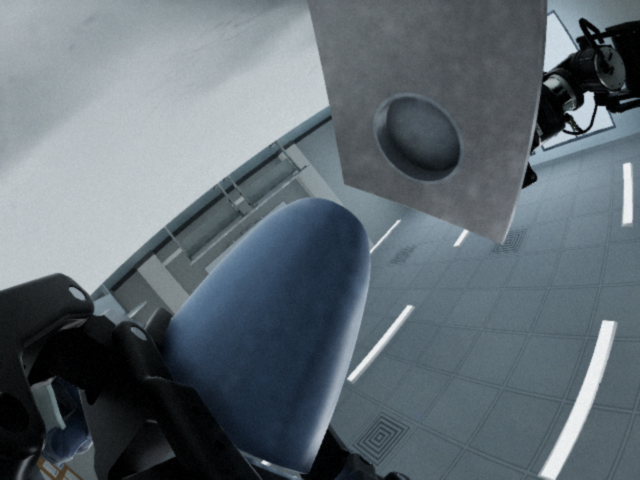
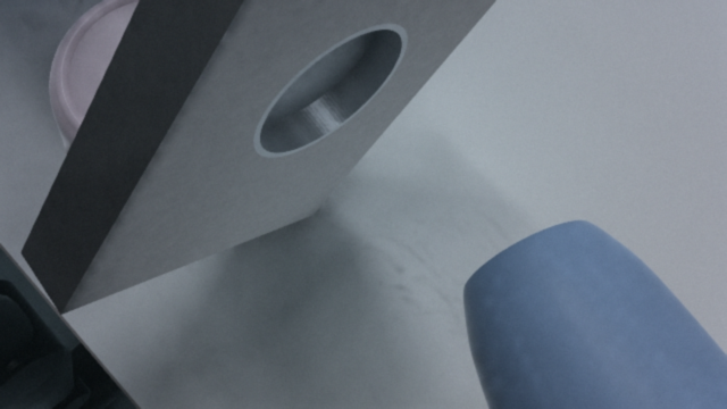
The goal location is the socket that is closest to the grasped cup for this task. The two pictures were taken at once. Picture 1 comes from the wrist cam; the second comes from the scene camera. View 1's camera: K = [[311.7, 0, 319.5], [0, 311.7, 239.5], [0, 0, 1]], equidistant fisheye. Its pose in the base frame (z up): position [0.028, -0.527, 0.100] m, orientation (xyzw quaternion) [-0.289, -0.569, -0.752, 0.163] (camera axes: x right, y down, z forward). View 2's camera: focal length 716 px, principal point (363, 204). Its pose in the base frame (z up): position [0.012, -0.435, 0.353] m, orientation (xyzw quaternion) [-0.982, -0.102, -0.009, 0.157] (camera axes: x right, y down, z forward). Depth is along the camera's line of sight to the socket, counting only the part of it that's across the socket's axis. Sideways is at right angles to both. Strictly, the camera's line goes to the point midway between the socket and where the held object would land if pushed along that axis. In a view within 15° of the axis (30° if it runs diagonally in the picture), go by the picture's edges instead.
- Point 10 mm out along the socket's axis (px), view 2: (349, 115)
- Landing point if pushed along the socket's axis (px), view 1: (405, 154)
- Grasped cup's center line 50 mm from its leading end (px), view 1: (283, 309)
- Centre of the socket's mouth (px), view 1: (416, 140)
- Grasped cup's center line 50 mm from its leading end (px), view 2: (610, 404)
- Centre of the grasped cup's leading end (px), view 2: (527, 260)
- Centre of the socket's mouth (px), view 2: (332, 94)
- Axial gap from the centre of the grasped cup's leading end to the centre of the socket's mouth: 86 mm

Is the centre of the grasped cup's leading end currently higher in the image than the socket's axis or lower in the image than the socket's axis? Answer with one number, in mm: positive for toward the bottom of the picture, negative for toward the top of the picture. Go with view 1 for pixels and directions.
2

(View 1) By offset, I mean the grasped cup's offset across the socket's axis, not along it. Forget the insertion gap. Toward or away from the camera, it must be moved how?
Toward the camera

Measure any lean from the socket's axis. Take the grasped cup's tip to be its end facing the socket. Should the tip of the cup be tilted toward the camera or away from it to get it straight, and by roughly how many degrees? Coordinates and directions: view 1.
Toward the camera, 12.3°

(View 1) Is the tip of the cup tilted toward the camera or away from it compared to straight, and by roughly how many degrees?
Away from the camera, 12.3°
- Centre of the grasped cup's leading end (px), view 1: (326, 231)
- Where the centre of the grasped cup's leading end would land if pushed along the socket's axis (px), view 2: (365, 66)
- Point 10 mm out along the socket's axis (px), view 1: (409, 147)

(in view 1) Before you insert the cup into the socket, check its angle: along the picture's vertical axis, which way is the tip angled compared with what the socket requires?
Up
